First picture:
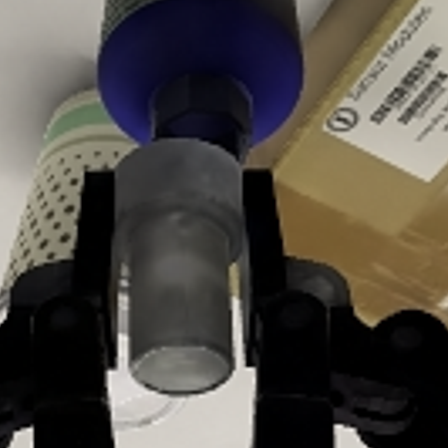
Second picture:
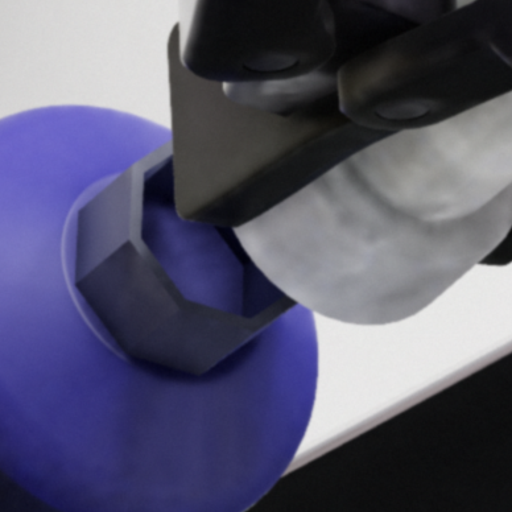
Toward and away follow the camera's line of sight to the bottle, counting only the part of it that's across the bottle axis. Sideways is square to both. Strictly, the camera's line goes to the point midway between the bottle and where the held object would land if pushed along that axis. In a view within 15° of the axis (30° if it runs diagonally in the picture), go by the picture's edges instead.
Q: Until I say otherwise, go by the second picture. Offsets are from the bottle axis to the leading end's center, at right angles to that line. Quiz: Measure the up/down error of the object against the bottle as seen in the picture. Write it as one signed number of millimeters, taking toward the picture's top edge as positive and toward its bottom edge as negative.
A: -5 mm
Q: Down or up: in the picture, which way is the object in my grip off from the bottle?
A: down
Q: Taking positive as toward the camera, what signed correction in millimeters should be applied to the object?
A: +2 mm
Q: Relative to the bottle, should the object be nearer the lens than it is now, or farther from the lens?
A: Nearer
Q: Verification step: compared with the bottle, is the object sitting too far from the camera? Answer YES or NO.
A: YES
